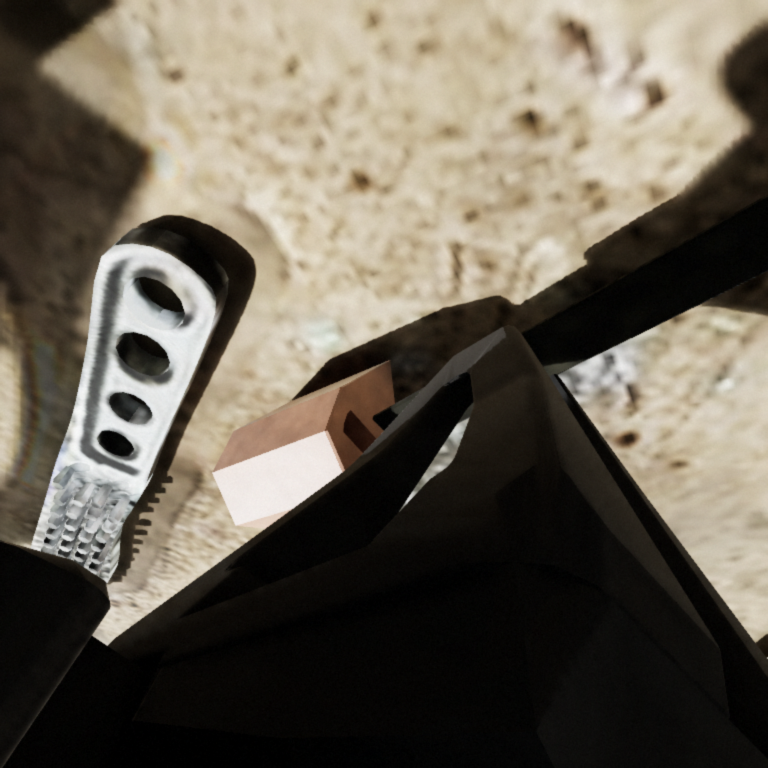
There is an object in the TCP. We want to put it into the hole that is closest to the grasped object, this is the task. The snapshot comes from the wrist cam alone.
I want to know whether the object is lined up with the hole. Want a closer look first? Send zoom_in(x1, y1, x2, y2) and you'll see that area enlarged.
zoom_in(320, 390, 450, 520)
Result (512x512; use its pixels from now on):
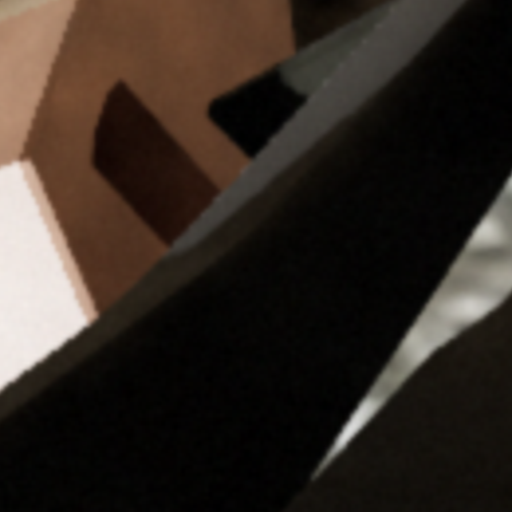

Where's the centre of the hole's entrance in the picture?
(184, 206)

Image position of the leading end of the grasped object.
(267, 171)

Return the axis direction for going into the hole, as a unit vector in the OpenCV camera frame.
[-0.81, 0.32, 0.50]

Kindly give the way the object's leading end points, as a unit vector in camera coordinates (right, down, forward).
[-0.70, 0.42, 0.58]

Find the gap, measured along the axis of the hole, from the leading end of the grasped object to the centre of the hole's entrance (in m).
0.0048

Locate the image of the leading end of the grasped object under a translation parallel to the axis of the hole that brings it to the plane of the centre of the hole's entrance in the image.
(200, 194)

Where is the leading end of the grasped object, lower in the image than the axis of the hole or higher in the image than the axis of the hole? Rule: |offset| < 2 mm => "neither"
neither

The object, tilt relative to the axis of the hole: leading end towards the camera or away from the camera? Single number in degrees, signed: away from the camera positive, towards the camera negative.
6.9

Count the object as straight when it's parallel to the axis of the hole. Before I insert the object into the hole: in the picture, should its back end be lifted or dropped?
Dropped

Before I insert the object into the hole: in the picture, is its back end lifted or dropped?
Lifted

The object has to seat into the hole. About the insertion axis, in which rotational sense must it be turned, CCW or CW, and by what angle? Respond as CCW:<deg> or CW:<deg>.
CCW:6.0

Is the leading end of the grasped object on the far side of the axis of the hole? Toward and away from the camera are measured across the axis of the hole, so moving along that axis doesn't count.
Yes

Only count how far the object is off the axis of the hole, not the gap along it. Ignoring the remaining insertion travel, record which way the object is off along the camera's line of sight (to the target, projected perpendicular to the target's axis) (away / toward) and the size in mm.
Away, 2.0 mm
